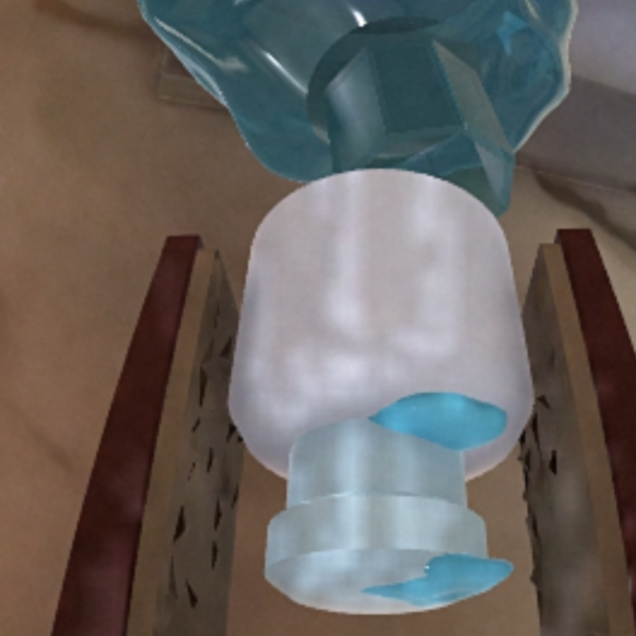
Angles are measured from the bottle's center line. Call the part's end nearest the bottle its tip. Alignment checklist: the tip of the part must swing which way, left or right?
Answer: left
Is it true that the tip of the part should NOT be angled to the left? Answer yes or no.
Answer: no
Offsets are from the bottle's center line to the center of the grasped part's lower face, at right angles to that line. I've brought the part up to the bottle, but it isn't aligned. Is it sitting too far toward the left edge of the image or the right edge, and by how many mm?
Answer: The left edge, 8 mm
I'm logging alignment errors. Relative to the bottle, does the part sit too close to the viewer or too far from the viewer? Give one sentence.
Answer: It sits too close to the viewer.
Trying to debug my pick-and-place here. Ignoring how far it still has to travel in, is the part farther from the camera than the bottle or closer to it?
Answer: Closer
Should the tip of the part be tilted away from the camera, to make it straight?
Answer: No
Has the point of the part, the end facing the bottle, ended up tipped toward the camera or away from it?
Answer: Away from it
